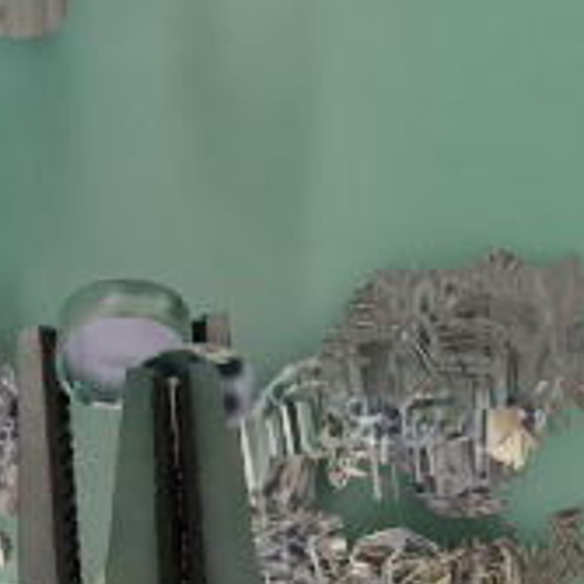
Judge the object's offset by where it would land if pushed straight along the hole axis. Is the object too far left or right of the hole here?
right
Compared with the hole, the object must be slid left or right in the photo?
Left
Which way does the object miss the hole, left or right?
right
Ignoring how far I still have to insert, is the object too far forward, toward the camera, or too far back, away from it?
It's too far back.
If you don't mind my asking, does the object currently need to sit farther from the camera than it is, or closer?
closer
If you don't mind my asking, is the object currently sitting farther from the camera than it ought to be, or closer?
farther
